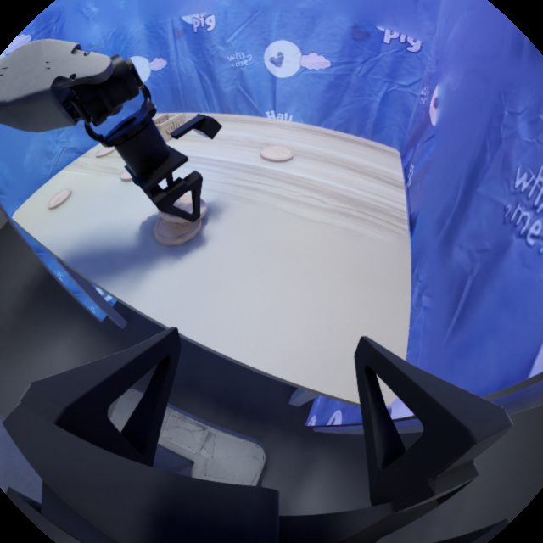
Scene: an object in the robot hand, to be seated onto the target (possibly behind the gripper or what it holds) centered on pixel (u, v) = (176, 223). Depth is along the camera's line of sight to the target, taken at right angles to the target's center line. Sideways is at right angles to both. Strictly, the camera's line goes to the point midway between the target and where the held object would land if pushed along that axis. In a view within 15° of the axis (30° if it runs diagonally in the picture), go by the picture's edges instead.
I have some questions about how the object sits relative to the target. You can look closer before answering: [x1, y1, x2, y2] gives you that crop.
[110, 140, 230, 260]
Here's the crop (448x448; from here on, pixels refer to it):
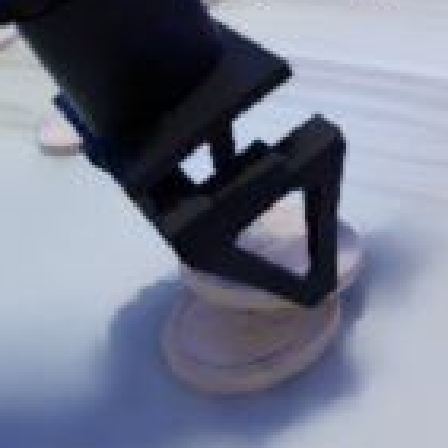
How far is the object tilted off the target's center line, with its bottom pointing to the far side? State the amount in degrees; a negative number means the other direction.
-6
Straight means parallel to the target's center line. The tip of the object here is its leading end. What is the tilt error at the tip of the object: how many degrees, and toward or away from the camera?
6° toward the camera
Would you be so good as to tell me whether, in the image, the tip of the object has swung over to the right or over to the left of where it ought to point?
It has swung 14° over to the left.
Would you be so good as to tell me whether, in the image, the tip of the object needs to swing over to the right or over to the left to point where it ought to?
It needs to swing 14° over to the right.
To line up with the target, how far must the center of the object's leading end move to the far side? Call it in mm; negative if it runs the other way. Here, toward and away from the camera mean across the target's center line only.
-13
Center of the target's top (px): (247,311)
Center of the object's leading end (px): (269,262)
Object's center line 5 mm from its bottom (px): (270,252)
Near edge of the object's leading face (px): (287,310)
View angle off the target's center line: 51°
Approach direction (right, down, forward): [-0.04, 0.60, 0.80]
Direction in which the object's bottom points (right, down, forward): [-0.21, 0.72, 0.66]
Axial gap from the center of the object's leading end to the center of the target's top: 12 mm
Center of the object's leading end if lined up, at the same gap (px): (241,290)
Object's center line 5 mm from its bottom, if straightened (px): (267,253)
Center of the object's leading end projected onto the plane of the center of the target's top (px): (275,283)
